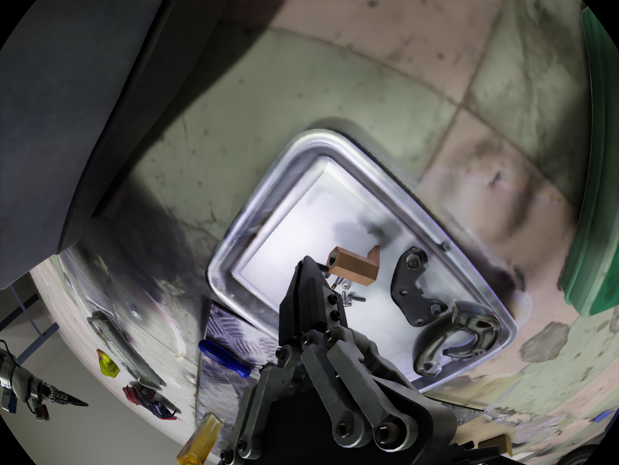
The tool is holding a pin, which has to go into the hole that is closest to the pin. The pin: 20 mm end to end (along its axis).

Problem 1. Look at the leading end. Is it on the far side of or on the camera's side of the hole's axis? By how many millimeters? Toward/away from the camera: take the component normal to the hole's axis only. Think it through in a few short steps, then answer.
Leading end at [327, 269], hole at [332, 259]
Gap along the axis ≈ 3.2 mm
Pushed straight in, it lands at [331, 271]
Its miss has a component of 3.0 px towards the camera
Scale that way ≈ 0.6 px/mm
Offset = 3.0 / 0.6 = 5.0 mm
=> camera's side, 5.0 mm
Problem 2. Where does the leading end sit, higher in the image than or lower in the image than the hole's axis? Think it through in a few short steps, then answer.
Leading end at [327, 269], hole at [332, 259]
Gap along the axis ≈ 3.2 mm
Pushed straight in, it lands at [331, 271]
Its miss has a component of 12.0 px down in the image
Scale that way ≈ 1.46 px/mm
Offset = 12.0 / 1.46 = 8.2 mm
=> lower
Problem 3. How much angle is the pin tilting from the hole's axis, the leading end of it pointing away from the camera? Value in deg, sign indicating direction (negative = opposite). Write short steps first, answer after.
If it were straight, the pin would be seen about 66° from end-on
It's seen about 54° from end-on
Its rear end leans 66 - 54 = 12° towards the camera, so its leading end points away from the camera
=> +12
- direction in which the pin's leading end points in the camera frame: [0.79, 0.36, 0.49]
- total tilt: 13 degrees
